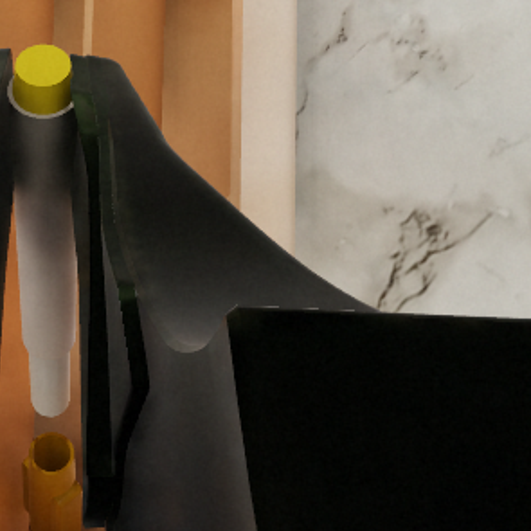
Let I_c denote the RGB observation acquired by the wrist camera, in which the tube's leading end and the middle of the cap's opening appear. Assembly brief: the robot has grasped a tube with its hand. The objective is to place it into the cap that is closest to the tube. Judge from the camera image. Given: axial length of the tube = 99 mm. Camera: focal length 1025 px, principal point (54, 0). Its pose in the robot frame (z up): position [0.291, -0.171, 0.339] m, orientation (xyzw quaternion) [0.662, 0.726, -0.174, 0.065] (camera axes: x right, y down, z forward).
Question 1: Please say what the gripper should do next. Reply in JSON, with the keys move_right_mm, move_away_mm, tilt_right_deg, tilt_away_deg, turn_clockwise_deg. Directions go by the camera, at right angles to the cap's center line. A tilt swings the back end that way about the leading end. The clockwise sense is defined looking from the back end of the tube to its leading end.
{"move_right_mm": 0.1, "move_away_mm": 3.3, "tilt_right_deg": 0, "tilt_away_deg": 9, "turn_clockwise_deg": 0}
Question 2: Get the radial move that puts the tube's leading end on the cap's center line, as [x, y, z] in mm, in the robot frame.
[-2.3, -0.9, -2.2]
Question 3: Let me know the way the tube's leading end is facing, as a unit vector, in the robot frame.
[0.60, -0.19, -0.78]
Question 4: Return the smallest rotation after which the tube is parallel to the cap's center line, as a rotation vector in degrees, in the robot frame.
[1, -9, 3]
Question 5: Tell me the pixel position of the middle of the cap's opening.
(51, 453)
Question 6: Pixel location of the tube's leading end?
(50, 397)
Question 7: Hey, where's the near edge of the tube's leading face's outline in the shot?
(50, 417)
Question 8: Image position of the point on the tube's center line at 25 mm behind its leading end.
(49, 337)
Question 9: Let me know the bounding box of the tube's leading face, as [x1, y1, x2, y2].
[31, 379, 69, 416]
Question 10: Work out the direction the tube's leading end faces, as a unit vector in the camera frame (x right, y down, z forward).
[0.01, 0.71, 0.71]
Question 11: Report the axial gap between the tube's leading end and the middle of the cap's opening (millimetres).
25
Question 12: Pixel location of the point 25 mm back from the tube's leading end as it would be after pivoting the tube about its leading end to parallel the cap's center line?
(49, 318)
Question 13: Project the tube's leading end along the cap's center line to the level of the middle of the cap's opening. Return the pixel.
(50, 467)
